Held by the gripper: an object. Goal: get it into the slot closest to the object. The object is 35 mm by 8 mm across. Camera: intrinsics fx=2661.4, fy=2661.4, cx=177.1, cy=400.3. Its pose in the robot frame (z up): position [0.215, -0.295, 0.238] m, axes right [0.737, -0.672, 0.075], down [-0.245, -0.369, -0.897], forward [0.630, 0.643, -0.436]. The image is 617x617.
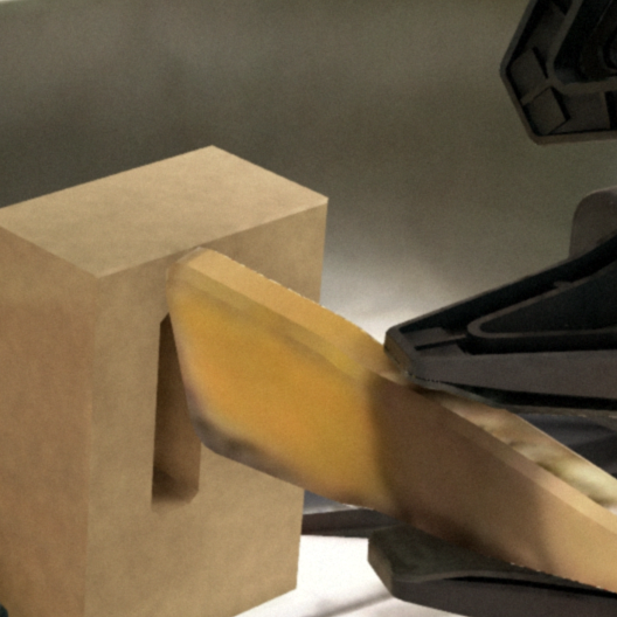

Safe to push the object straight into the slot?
Not yet. Twist the object 14° clockwise, as seen from its back end. Shift the object 10.2 mm toward the bottom of the picture and 25.3 mm further from the camera. Then slide it straight in.

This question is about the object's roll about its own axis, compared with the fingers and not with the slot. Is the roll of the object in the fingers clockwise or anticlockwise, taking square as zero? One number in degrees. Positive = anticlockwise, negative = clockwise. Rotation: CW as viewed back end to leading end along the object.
18

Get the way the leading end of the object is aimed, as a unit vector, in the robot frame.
[0.00, 1.00, -0.04]

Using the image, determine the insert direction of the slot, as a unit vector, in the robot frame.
[0.00, 1.00, 0.00]

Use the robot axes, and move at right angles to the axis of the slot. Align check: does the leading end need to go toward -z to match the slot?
Yes

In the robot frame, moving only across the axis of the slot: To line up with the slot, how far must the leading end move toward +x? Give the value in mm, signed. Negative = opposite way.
15.2

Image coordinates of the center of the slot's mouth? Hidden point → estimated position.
(179, 409)

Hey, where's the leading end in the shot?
(190, 341)

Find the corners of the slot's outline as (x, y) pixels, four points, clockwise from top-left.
(160, 313), (210, 296), (197, 500), (150, 519)

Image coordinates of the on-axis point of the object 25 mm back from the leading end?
(306, 396)

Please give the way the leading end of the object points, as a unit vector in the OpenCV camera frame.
[-0.67, -0.33, 0.66]

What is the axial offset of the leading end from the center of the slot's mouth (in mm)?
16.5

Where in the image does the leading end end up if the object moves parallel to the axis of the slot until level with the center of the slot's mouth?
(118, 304)

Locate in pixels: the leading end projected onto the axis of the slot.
(249, 447)

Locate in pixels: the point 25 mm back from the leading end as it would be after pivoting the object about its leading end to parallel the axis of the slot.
(305, 402)

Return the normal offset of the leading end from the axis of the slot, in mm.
27.2
